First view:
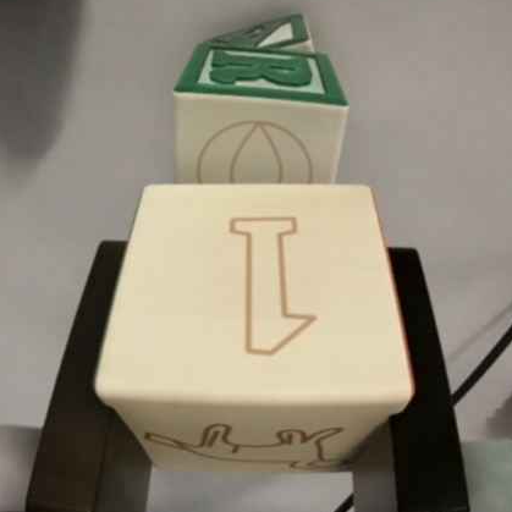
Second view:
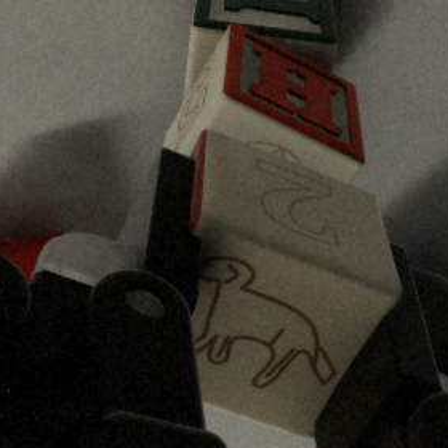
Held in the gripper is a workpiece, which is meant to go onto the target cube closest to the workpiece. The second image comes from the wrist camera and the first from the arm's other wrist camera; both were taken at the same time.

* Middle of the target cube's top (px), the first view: [254, 174]
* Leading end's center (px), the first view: [258, 253]
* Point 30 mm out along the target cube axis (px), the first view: [246, 298]
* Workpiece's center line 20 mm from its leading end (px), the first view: [255, 372]
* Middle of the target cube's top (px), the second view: [254, 190]
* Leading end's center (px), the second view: [254, 232]
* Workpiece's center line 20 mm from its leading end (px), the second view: [258, 296]
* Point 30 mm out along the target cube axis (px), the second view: [250, 295]
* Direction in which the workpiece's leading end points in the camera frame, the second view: [0.02, -0.48, 0.88]
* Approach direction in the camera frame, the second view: [0.07, -0.59, 0.80]
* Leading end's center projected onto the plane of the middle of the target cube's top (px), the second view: [256, 175]
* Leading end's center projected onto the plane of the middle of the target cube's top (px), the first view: [260, 189]
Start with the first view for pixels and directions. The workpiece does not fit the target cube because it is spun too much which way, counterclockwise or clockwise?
counterclockwise
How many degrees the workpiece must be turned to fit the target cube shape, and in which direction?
5° clockwise
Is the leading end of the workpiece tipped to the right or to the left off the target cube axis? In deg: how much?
1° left
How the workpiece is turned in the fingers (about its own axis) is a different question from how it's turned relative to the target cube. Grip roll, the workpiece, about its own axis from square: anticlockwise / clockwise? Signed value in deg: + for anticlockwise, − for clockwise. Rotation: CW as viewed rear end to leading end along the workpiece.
1
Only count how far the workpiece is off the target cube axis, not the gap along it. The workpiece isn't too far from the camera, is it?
Yes, it is.
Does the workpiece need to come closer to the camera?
Yes.
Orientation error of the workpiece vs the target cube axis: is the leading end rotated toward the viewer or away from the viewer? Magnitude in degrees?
8° toward
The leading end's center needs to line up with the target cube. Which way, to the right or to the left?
Left
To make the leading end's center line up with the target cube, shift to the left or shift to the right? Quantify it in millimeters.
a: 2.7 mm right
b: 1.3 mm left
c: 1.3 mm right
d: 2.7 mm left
b
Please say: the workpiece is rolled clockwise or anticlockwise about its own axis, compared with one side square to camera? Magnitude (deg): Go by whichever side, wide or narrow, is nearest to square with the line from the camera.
2° anticlockwise
